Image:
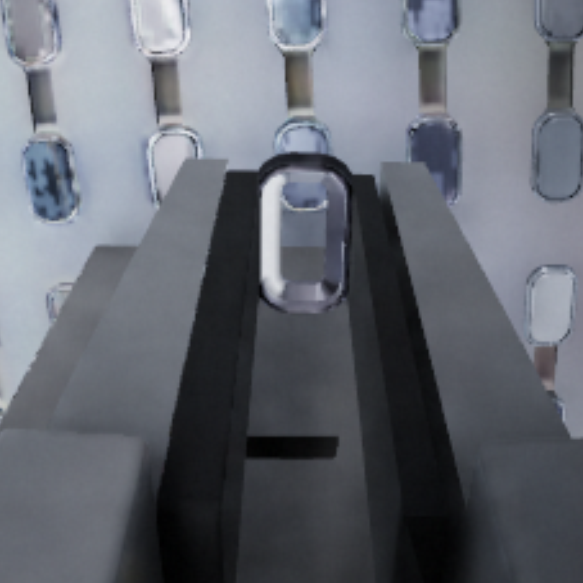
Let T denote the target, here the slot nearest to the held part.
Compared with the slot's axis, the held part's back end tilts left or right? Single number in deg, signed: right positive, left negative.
+1.1
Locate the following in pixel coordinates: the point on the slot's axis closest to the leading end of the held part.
(285, 311)
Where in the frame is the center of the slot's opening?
(286, 447)
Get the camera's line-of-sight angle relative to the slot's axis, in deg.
53.4 degrees
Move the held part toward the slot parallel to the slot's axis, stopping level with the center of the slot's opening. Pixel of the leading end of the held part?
(301, 447)
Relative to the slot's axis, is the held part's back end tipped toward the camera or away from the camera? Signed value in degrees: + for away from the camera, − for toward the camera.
-2.2
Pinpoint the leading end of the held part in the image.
(301, 311)
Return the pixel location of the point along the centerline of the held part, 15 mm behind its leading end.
(304, 165)
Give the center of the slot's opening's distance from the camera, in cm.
9.1 cm
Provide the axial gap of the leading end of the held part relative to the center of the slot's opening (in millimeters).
16 mm
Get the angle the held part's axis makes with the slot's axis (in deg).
2.5 degrees
